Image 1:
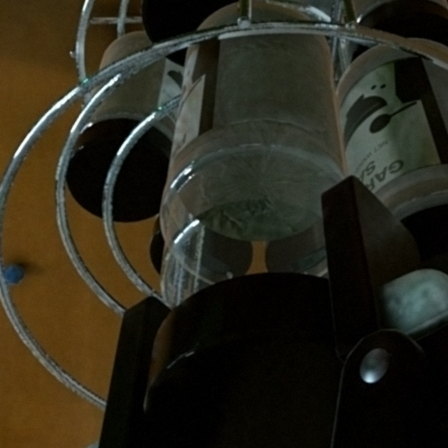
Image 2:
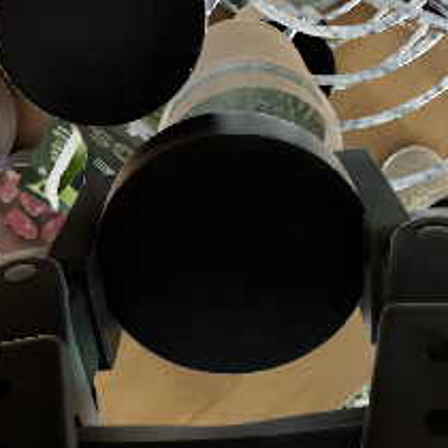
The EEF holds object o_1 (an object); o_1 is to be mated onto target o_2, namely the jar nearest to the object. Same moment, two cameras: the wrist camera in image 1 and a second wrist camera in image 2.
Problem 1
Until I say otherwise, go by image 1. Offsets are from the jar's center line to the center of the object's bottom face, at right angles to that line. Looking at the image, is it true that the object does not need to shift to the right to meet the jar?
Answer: Yes
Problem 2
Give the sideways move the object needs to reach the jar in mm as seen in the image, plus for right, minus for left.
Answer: -3.6 mm
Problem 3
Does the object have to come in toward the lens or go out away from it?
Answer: out
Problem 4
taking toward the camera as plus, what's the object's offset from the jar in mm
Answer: +2.5 mm
